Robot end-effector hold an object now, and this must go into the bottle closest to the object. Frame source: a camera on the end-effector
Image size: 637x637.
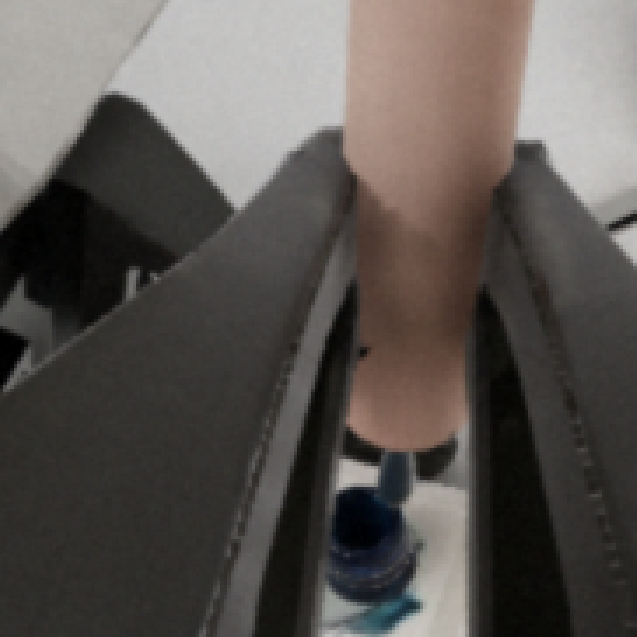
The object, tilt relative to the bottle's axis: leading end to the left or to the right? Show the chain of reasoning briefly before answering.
Leading end at x=394, y=495
50 mm back along its center line: x=419, y=243
If it were straight, that would be at x=347, y=253
The difference has a component of 72.7 px to the right
At about 10.95 px/mm, that's 72.7 / 10.95 = 6.6 mm
Its top leans asin(6.6 / 50) = 8° that way, so its leading end points to the left
Answer: left

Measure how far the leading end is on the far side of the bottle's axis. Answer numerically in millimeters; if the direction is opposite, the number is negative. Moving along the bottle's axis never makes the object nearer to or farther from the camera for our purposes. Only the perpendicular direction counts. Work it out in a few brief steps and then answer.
Leading end at x=394, y=495, bottle at x=359, y=521
Gap along the axis ≈ 1.6 mm
Pushed straight in, it lands at x=395, y=501
Its miss has a component of 12.0 px further from the camera
Scale that way ≈ 6.97 px/mm
Offset = 12.0 / 6.97 = 1.7 mm
Answer: 1.7
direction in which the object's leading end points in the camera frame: [-0.03, 0.62, 0.79]
